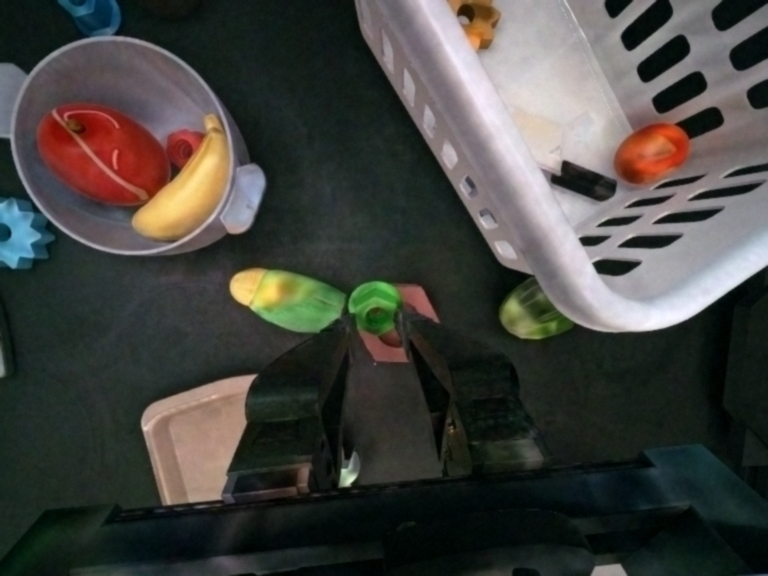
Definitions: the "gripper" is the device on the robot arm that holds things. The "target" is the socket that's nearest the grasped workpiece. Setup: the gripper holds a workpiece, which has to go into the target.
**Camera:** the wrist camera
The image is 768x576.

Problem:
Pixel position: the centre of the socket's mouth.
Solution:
(398, 324)

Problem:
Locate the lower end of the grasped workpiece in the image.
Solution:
(375, 305)

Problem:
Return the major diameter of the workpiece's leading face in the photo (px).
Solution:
54 px

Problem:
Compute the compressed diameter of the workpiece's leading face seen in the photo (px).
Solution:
47 px

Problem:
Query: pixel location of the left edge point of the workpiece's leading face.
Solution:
(348, 306)

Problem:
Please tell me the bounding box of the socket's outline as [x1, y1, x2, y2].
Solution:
[374, 300, 421, 347]

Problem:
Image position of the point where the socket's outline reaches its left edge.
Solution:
(374, 324)

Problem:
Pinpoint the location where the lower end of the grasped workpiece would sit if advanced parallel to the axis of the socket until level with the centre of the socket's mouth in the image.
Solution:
(375, 300)

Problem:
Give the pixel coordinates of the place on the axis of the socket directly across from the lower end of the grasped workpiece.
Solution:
(402, 333)

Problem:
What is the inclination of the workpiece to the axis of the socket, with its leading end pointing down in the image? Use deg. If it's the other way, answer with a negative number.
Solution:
-21

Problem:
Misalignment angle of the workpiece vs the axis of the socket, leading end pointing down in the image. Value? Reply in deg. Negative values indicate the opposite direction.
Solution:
-21

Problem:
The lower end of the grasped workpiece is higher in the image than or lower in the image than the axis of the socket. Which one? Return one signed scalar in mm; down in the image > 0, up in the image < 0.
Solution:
-17.4

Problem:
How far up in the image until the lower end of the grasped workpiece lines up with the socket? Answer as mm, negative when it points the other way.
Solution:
-17.4

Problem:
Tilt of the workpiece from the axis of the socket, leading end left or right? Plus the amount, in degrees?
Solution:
Left, 1°
